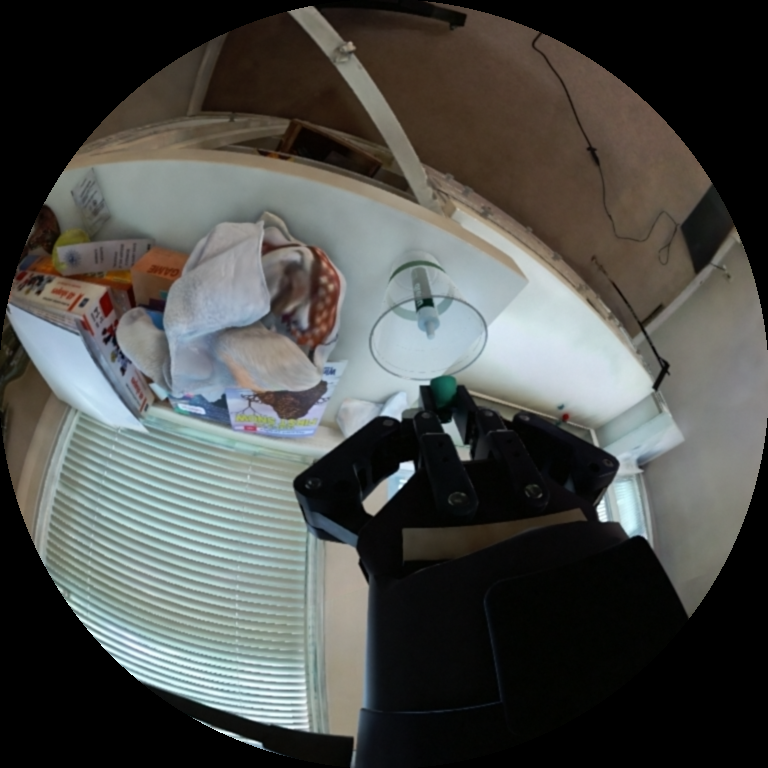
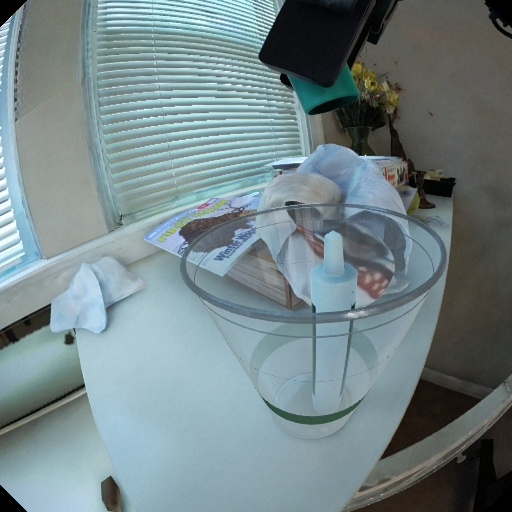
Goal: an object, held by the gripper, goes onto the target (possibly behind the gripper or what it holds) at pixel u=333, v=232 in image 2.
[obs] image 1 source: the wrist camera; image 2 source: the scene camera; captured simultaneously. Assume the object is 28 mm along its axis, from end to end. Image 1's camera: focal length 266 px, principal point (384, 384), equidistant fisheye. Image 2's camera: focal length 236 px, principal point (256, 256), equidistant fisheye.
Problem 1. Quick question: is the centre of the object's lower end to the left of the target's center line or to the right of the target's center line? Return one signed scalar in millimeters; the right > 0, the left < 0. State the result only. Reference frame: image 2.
3.4
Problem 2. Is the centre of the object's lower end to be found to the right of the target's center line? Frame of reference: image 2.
Yes
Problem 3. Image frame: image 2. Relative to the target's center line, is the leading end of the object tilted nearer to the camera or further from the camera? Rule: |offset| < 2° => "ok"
Nearer
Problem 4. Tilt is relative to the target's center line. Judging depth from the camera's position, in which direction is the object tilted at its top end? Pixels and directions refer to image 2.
Away from the camera's position
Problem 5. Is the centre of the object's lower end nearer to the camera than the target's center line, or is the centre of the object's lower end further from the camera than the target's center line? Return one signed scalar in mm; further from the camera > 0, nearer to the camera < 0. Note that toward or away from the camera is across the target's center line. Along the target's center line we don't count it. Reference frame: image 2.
-2.0
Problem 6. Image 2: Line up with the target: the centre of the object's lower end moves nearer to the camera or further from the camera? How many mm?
2.0 mm further
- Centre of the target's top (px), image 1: (431, 338)
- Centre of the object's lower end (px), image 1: (442, 380)
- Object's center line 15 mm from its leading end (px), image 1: (443, 402)
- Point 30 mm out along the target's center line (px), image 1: (436, 369)
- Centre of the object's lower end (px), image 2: (333, 106)
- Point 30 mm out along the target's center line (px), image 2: (327, 143)
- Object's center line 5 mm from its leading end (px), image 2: (327, 92)
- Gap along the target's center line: 41.9 mm
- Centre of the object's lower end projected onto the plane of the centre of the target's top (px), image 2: (342, 234)
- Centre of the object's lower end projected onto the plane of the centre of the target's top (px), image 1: (434, 335)
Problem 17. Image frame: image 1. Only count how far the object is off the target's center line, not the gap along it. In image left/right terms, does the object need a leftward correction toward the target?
Yes
